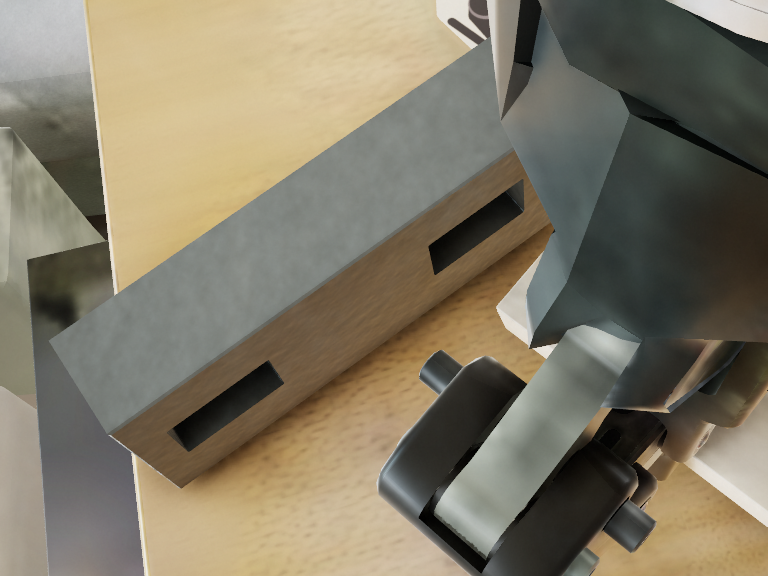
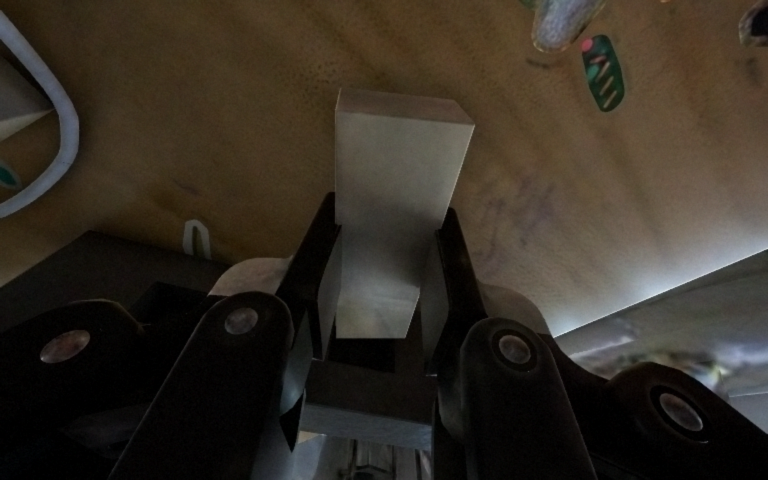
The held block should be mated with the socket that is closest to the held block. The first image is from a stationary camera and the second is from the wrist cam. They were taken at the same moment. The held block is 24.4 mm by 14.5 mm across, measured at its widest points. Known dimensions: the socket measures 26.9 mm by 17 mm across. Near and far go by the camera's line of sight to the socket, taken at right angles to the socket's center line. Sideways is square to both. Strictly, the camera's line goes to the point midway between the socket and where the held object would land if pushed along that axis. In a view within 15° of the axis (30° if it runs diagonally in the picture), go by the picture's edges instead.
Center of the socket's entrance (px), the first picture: (478, 228)
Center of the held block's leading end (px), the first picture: (534, 277)
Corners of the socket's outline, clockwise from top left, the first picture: (428, 246), (523, 178), (524, 211), (434, 275)
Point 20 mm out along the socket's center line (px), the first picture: (532, 290)
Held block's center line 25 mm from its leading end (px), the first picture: (623, 341)
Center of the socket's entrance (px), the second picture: (363, 346)
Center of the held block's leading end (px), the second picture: (370, 320)
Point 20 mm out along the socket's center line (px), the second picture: (378, 318)
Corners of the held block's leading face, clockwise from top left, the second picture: (338, 303), (400, 304), (405, 338), (335, 338)
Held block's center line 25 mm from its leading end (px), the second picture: (377, 276)
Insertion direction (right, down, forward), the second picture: [-0.32, 0.74, 0.59]
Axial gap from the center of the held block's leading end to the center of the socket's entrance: 18 mm
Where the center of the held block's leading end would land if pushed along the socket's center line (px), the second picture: (358, 345)
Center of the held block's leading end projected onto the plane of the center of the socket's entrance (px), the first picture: (486, 222)
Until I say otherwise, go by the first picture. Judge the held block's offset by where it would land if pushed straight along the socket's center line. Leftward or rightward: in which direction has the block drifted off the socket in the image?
Rightward
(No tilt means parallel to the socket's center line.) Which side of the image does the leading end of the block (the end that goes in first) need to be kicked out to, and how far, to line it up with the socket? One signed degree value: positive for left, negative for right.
-12.2°
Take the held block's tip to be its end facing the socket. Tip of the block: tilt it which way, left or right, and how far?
12.2° to the right
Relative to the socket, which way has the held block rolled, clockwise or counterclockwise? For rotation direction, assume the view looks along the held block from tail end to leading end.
Counterclockwise
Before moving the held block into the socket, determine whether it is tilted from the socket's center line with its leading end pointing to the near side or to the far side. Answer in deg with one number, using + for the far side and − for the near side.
0.8
